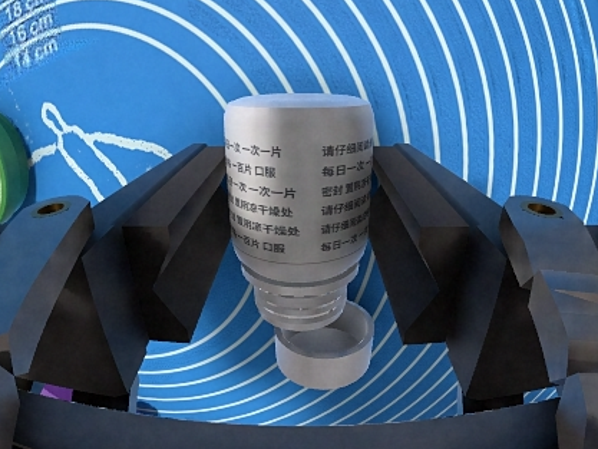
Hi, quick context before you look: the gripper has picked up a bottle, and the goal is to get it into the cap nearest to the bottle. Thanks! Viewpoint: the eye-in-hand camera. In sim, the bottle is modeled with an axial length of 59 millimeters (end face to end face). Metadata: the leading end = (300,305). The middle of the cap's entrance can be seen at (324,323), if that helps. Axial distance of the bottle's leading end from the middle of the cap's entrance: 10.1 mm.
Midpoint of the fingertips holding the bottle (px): (300,183)
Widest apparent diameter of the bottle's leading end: 85 px
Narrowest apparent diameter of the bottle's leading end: 48 px
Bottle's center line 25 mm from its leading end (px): (299,226)
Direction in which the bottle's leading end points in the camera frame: [-0.01, 0.93, 0.38]
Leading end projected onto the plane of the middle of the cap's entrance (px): (301,331)

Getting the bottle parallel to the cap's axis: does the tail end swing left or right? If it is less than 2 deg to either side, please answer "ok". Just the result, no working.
ok

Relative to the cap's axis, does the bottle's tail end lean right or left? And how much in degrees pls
0 deg

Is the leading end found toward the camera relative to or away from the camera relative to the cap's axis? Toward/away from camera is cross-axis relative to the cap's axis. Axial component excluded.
Toward

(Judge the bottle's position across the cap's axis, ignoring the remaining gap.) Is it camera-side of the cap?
Yes.
